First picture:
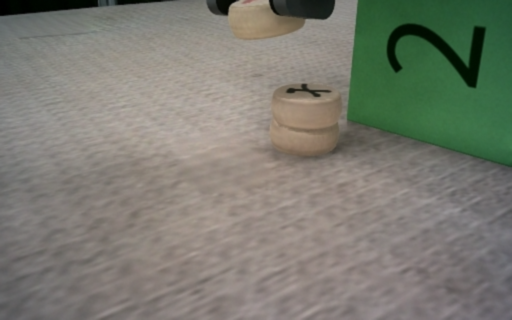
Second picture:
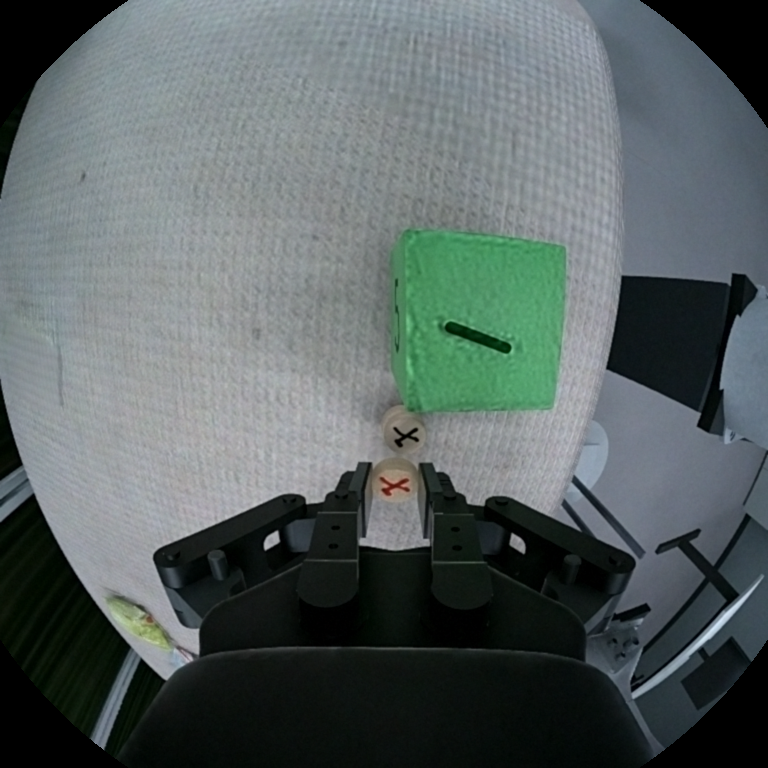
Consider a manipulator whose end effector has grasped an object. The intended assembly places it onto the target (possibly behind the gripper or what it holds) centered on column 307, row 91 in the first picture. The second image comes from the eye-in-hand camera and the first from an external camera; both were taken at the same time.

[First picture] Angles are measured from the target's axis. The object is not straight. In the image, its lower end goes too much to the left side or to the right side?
right
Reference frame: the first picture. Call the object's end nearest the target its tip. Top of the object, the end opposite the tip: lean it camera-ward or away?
Away
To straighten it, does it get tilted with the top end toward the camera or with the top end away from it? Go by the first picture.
Top away
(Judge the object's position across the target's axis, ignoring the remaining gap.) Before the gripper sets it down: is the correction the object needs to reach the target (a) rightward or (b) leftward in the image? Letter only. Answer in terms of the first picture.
a
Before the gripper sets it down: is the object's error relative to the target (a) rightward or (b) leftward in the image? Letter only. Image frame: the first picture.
b
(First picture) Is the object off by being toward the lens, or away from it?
Toward the lens, 3 mm.
